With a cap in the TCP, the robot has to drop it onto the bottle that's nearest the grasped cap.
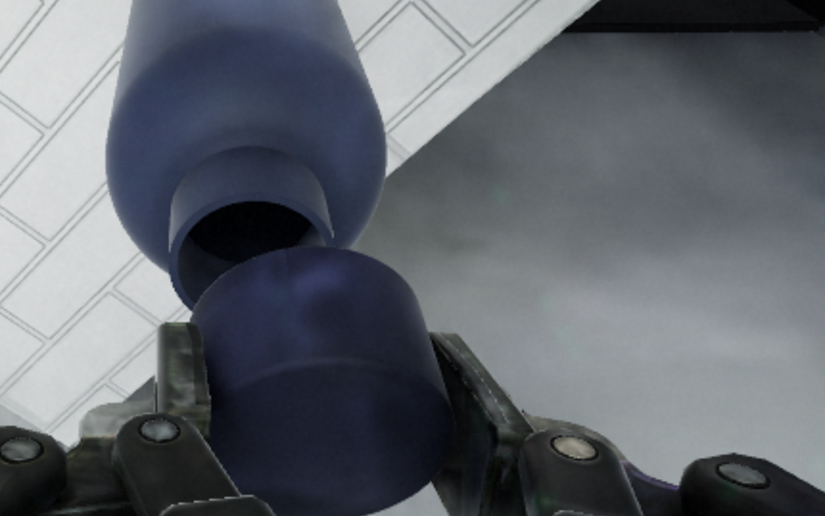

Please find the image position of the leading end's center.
(302, 331)

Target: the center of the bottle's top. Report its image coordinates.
(252, 265)

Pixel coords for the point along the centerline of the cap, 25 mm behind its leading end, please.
(320, 439)

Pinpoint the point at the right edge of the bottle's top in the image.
(338, 255)

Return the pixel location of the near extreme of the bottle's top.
(242, 192)

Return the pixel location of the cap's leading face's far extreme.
(309, 405)

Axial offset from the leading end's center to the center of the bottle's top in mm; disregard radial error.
31.2 mm

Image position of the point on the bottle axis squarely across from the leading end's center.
(260, 357)

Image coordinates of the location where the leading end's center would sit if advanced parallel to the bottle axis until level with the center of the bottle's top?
(288, 240)

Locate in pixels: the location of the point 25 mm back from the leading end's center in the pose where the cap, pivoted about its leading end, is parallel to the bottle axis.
(316, 426)

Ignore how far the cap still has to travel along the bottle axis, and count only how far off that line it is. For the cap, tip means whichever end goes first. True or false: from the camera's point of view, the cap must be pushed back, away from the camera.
True

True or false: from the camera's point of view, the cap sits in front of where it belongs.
True

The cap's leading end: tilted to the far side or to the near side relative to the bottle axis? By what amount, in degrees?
Near side, 7°
